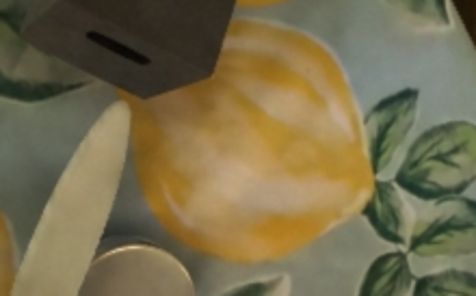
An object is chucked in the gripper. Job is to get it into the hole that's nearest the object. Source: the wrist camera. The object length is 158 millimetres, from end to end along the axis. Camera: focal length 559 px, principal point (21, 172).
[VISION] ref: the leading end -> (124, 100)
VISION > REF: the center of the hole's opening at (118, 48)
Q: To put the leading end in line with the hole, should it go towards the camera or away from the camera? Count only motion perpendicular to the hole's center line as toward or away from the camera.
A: towards
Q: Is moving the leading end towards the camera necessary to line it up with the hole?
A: yes
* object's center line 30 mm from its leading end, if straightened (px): (72, 253)
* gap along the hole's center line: 7.7 mm
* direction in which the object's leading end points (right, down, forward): [0.38, -0.92, -0.02]
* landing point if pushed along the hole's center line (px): (136, 63)
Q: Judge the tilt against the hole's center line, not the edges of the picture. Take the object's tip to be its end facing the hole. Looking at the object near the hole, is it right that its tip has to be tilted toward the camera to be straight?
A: No
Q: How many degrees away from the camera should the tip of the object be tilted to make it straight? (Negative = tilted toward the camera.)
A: 10°
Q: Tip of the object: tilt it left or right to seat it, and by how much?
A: Left by 4°
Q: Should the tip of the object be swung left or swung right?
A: It should be swung left.
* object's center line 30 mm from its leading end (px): (62, 249)
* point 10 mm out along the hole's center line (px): (101, 98)
